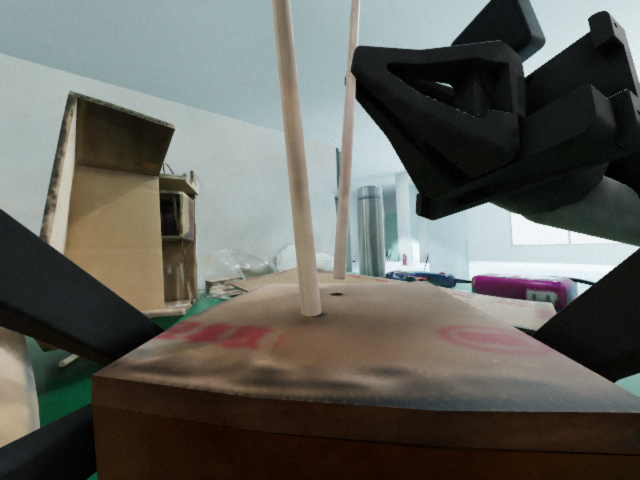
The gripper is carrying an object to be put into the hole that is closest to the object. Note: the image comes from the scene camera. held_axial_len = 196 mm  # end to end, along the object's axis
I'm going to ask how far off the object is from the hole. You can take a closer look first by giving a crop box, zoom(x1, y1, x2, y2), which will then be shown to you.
zoom(300, 180, 440, 320)
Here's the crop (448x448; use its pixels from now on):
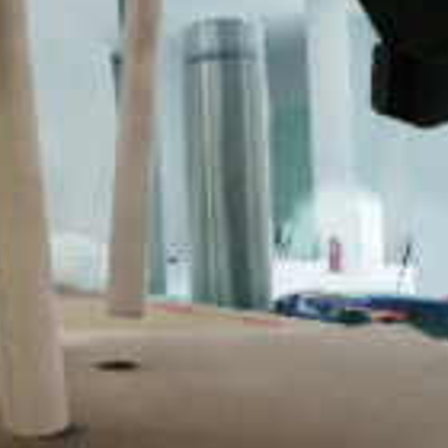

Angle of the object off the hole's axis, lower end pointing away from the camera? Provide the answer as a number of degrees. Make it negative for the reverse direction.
-13

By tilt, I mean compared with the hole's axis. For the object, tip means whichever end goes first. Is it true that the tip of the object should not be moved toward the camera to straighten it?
Yes

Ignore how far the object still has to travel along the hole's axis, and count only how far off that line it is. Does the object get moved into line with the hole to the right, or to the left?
left

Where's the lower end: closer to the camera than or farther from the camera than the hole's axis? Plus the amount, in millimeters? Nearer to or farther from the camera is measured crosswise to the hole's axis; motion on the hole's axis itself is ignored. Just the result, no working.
Farther, 3 mm

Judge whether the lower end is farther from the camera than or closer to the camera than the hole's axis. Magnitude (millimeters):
Farther, 3 mm

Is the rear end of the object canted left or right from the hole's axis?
Right

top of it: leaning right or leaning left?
right
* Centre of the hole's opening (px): (115, 366)
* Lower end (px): (125, 317)
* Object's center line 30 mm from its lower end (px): (140, 68)
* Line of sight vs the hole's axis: 78°

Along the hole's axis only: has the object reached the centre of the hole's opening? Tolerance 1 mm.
No
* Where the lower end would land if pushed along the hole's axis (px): (127, 359)
